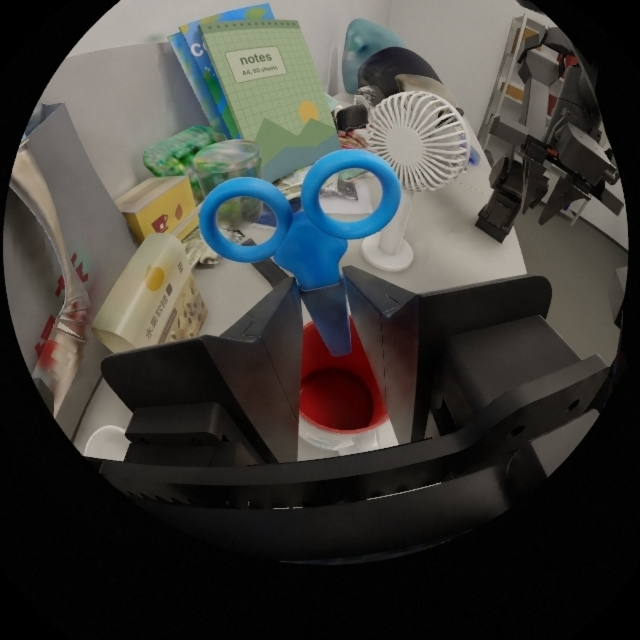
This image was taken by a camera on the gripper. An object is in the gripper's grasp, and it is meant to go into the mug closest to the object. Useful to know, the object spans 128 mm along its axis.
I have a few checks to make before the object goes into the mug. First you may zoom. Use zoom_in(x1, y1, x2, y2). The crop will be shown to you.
zoom_in(200, 220, 440, 460)
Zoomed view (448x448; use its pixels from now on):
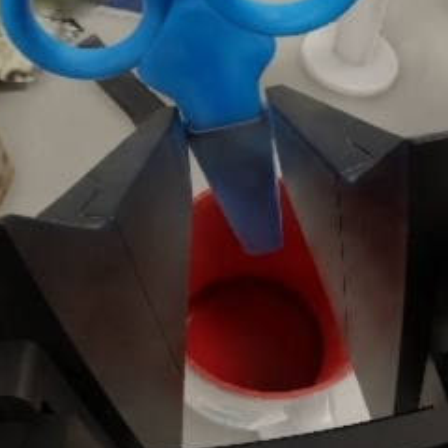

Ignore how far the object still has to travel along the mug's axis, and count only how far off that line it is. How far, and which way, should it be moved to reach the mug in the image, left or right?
5.8 mm right

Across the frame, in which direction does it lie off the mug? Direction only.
left

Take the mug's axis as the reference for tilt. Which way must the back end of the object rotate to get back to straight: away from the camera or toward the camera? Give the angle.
Away from the camera, 7°

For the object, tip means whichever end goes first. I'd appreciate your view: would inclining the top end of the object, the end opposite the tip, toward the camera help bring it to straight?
No

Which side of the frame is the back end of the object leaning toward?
Left

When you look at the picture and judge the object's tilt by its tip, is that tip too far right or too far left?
The tip is too far right.

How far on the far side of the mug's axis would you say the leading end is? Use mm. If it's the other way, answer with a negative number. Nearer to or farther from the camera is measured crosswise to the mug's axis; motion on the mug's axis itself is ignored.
9.7

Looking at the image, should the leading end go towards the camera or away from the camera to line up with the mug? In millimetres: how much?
towards, 9.7 mm
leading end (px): x=264, y=246
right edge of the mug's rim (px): x=383, y=310
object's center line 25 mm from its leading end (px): x=254, y=213
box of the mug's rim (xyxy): [156, 180, 384, 392]
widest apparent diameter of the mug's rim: 231 px
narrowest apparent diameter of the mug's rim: 210 px
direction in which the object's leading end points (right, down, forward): [0.19, 0.50, 0.85]
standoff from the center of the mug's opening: 0.6 mm
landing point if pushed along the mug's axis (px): x=264, y=247
